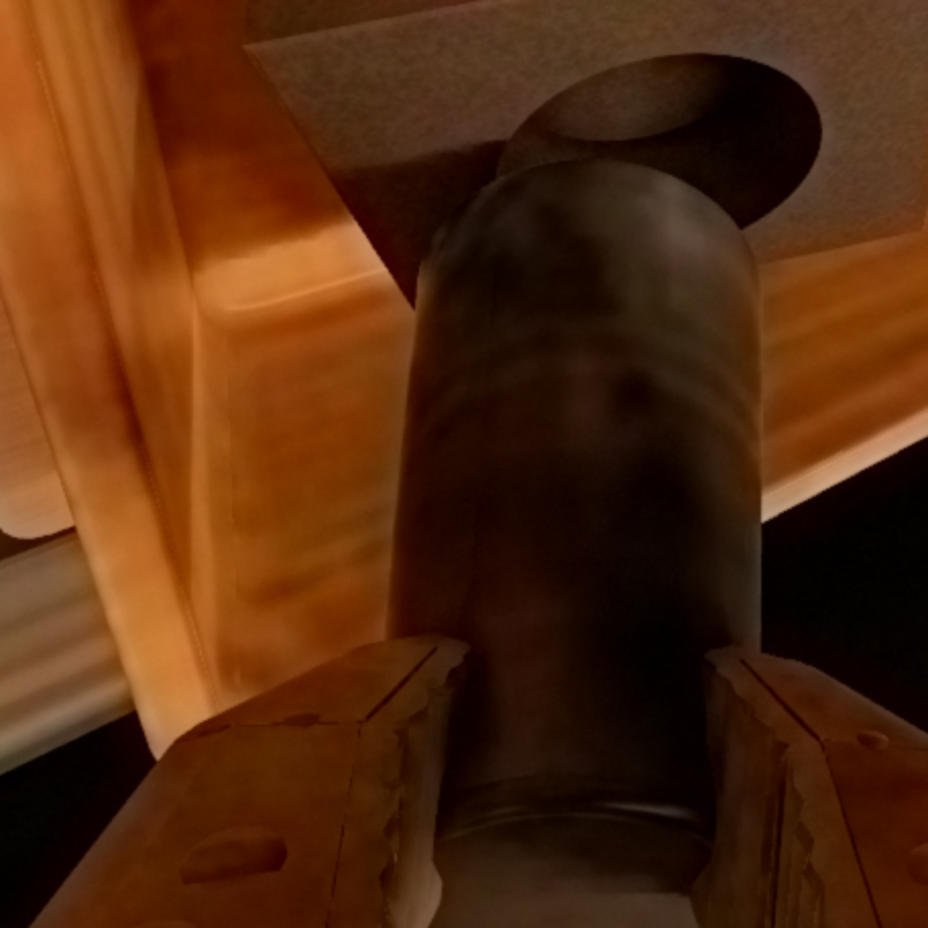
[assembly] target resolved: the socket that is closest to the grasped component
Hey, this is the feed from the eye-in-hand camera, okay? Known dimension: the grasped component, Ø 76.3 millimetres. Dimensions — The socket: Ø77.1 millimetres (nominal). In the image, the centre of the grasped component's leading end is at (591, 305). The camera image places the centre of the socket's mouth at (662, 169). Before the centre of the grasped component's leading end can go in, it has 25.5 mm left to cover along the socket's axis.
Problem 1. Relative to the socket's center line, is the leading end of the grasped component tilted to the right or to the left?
right
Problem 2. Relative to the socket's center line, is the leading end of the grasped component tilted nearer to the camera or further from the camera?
further
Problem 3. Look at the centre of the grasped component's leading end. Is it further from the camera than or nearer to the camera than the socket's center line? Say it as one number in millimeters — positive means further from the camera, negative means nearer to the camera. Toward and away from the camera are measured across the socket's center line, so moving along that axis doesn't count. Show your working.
Leading end at (591, 305), socket at (662, 169)
Gap along the axis ≈ 25.5 mm
Pushed straight in, it lands at (576, 209)
Its miss has a component of 21.6 px further from the camera
Scale that way ≈ 2.42 px/mm
Offset = 21.6 / 2.42 = 8.9 mm
So: 8.9
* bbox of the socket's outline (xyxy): [496, 53, 821, 259]
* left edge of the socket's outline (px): (496, 203)
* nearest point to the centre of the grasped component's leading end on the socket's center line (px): (685, 265)
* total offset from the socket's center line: 23.2 mm
